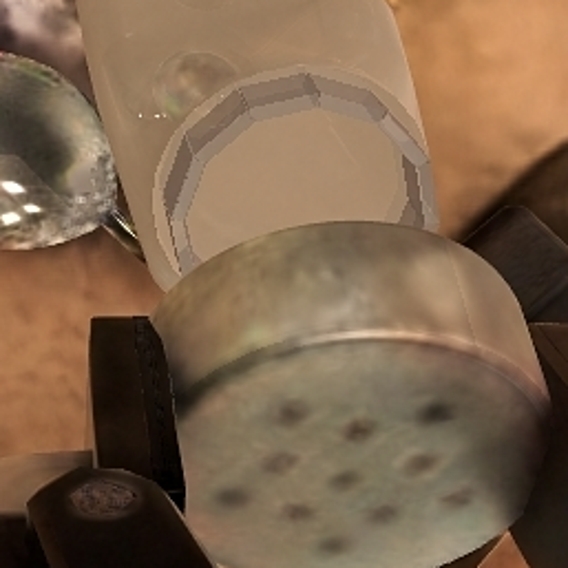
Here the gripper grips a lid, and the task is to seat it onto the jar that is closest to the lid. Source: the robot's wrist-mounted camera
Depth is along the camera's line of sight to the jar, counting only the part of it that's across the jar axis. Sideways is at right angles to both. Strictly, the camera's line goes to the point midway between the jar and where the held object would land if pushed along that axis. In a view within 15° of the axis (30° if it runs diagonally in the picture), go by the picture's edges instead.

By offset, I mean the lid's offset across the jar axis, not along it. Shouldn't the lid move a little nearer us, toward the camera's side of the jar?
No

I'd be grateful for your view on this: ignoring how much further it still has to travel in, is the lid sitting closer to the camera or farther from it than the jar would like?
closer

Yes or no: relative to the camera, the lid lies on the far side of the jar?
No

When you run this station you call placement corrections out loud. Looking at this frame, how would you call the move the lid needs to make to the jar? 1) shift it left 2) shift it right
2

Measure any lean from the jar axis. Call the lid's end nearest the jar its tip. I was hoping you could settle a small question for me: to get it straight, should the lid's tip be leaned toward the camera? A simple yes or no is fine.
No

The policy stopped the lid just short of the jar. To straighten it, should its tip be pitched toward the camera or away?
Its tip should be pitched away from the camera.

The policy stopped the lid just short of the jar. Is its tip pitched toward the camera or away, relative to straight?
Its tip is pitched toward the camera.

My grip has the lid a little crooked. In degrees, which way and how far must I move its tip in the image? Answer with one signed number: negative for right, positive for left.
10°

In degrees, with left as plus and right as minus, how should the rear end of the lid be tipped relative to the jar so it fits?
-10°

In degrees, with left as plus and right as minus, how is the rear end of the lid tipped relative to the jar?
+10°
